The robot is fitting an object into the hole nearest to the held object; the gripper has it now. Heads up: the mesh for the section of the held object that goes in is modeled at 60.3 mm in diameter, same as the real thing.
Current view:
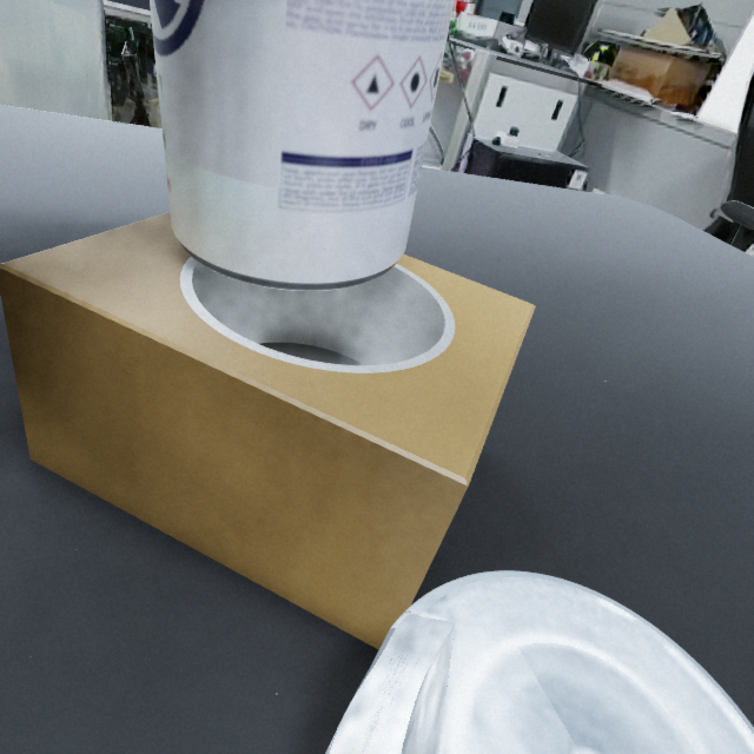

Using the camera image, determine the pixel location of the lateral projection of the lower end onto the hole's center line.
(328, 270)
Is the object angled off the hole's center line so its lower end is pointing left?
no
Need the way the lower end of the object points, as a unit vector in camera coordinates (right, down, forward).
[-0.15, 0.77, 0.62]
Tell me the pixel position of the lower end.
(293, 235)
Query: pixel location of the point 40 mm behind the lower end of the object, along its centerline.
(301, 65)
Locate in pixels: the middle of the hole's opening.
(324, 291)
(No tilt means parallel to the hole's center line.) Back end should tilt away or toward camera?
away
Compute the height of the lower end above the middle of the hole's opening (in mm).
5.9 mm
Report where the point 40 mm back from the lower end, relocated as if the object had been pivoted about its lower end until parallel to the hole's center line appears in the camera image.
(319, 67)
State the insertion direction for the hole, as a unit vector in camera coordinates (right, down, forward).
[-0.23, 0.80, 0.56]
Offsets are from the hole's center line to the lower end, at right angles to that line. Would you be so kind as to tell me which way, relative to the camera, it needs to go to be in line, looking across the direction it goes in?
Toward the camera
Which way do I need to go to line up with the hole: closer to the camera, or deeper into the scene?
Closer to the camera.
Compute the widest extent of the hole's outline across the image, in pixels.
257 px
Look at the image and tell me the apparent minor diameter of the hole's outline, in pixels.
117 px
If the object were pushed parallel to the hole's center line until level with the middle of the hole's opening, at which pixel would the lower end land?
(290, 255)
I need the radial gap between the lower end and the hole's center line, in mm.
19.9 mm
